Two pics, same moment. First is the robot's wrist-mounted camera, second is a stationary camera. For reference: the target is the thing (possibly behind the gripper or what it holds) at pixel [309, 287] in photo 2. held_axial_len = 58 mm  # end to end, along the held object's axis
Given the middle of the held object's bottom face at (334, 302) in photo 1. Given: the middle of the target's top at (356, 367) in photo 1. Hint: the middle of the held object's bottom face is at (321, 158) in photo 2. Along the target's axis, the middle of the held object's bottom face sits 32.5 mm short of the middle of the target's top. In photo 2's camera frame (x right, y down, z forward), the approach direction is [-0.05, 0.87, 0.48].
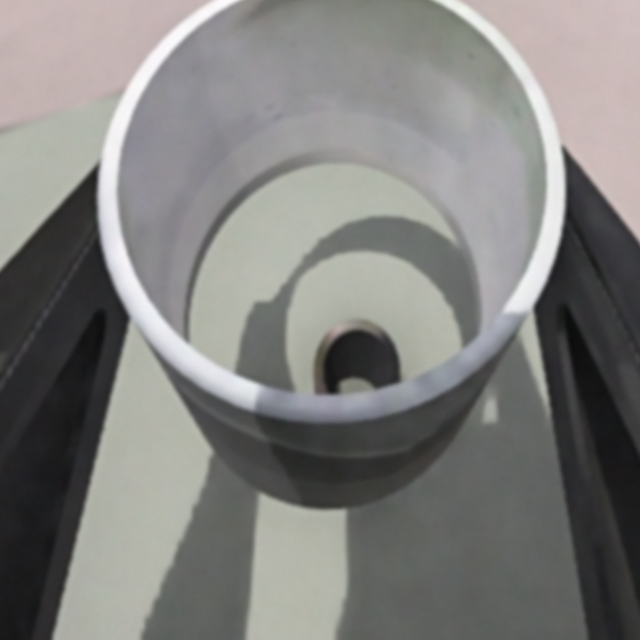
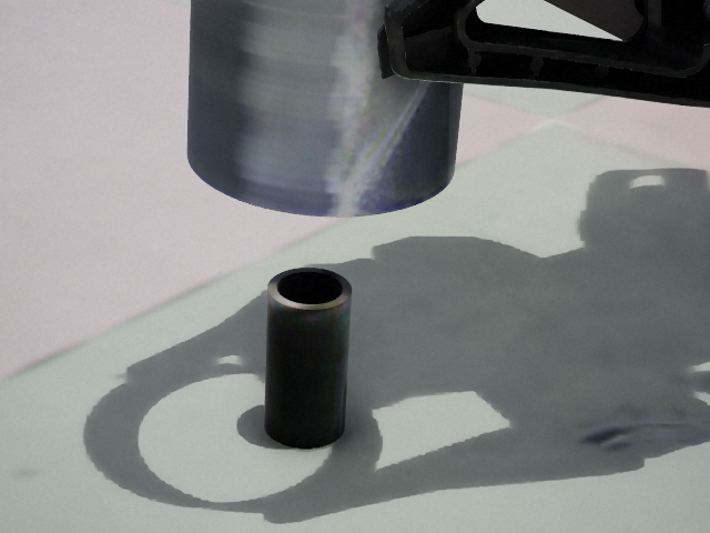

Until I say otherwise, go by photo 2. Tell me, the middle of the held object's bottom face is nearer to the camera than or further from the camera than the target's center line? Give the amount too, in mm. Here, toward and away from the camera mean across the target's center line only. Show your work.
Photo 2: lower end at (321, 158), target at (309, 287)
Photo 1: lower end at (334, 302), target at (356, 367)
Let g be the gap along the axis, d the offset away from photo 2's camera, and s the offset to the right in photo 2
s ≈ 1.2 mm
In photo 2 it looks 26.0 mm out along the axis: 0.87 g + 0.49 d = 26.0
In photo 1 it looks -4.7 mm across the axis (right is positive): 0.88 d - 0.48 s = -4.7
Solving: g = 32.5 mm, d = -4.7 mm
Answer: 4.7 mm nearer
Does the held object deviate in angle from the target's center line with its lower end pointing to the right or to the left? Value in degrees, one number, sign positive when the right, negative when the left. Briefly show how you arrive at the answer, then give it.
Lower end at (321, 158)
30 mm back along its center line: (330, 16)
If it were straight, that would be at (327, 17)
The difference has a component of 2.8 px to the right
At about 5.18 px/mm, that's 2.8 / 5.18 = 0.5 mm
Its rear end leans asin(0.5 / 30) = 1° that way, so its lower end points to the left
Answer: -1
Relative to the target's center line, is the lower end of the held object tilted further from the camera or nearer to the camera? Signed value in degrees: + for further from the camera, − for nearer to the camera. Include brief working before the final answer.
If it were straight, the held object would be seen about 65° from end-on
It's seen about 66° from end-on
Its rear end leans 66 - 65 = 1° further from the camera, so its lower end points nearer to the camera
Answer: -1
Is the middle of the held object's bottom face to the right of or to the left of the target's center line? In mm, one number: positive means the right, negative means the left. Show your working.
Lower end at (321, 158), target at (309, 287)
Gap along the axis ≈ 32.5 mm
Pushed straight on, it lands at (315, 298)
Its miss has a component of 5.9 px to the right
Scale that way ≈ 4.73 px/mm
Offset = 5.9 / 4.73 = 1.2 mm
Answer: 1.2
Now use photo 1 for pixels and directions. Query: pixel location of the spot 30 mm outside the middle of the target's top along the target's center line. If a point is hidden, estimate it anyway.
(360, 316)
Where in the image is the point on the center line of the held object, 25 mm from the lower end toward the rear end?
(335, 246)
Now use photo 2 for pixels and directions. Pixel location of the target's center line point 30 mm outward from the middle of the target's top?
(315, 159)
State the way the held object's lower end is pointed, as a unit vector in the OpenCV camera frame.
[-0.07, 0.88, 0.47]
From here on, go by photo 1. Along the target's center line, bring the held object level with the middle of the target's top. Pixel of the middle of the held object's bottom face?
(334, 359)
